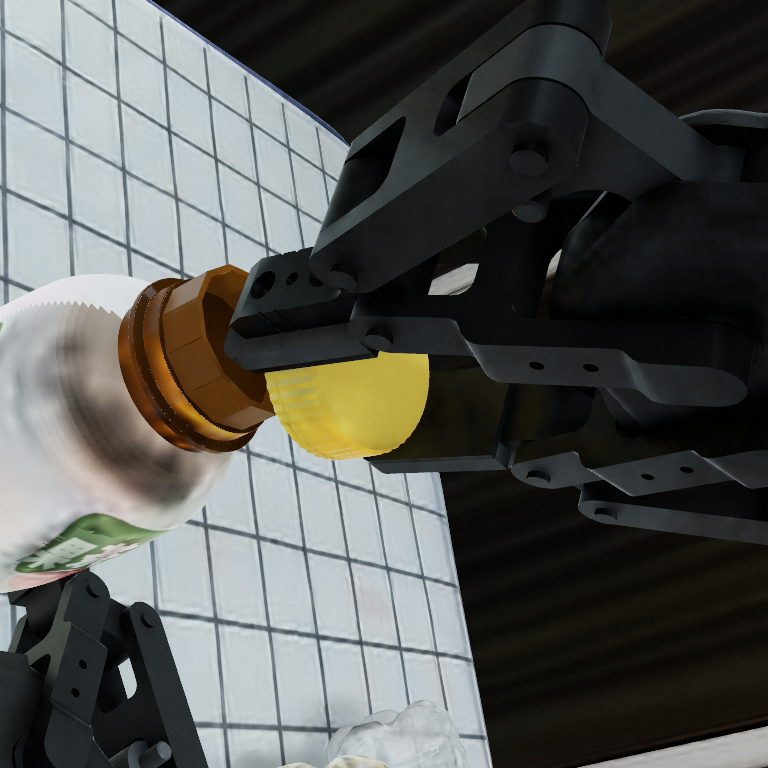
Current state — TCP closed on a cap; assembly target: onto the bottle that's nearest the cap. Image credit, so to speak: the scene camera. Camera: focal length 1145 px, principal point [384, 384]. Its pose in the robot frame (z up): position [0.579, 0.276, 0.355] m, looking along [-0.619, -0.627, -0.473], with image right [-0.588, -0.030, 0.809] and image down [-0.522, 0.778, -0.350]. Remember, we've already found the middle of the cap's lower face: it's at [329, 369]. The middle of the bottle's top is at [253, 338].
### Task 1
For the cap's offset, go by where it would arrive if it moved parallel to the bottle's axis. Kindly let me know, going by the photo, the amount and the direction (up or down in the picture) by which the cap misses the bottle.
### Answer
Down, 13.0 mm

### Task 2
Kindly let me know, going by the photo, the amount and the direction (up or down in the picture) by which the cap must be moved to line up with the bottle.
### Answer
Up, 13.0 mm

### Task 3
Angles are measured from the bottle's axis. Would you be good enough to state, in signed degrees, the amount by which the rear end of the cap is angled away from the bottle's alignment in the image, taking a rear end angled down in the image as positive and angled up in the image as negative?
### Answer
+11.3°

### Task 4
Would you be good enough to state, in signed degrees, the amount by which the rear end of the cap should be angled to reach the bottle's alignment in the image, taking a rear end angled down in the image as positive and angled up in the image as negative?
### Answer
-11.3°

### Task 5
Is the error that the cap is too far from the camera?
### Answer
Yes

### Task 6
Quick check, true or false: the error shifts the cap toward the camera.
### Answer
False

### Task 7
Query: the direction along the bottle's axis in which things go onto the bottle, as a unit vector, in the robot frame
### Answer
[0.00, 0.00, -1.00]

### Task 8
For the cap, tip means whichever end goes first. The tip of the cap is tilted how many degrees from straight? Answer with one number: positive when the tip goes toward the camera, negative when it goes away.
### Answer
-13.4°

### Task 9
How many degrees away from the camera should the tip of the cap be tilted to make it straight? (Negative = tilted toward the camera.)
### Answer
-13.4°

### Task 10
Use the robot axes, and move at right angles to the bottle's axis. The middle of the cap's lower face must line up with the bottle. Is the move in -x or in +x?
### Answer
+x

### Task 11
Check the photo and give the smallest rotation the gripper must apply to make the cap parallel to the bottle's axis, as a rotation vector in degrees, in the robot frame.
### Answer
[17, 0, 0]
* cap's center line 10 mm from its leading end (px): [363, 364]
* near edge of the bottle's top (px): [210, 356]
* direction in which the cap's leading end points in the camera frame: [-0.76, 0.10, 0.64]
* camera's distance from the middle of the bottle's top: 24.4 cm
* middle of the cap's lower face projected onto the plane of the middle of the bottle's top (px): [305, 380]
